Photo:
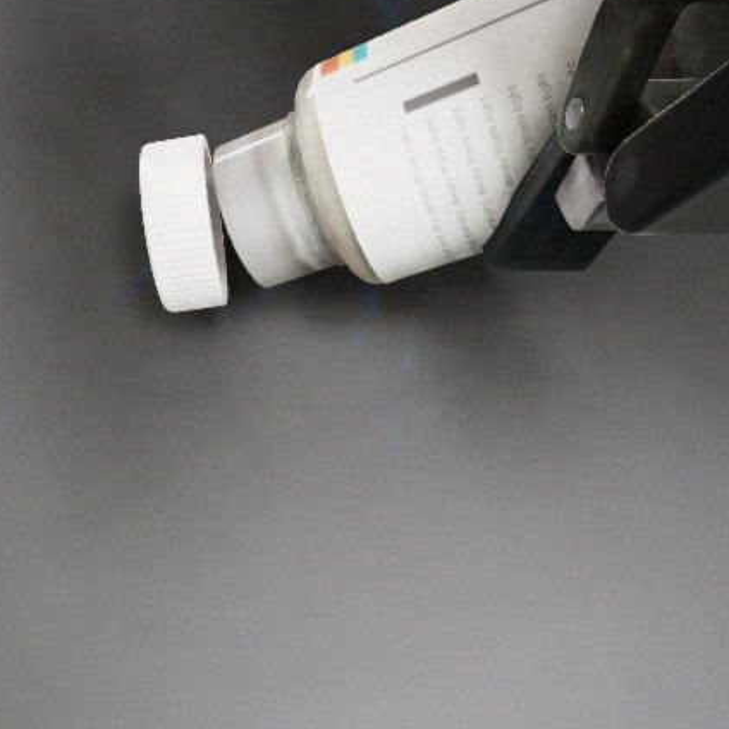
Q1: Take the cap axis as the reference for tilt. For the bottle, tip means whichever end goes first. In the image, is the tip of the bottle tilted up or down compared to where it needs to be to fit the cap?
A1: down
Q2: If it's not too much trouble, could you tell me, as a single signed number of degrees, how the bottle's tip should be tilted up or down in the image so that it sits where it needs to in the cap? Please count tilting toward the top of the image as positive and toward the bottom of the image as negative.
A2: +12°
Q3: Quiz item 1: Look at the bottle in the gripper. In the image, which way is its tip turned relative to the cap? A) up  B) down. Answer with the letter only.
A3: B
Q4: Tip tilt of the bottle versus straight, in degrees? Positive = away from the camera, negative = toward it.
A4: +15°
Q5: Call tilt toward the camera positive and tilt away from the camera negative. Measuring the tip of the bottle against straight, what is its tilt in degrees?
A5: -15°
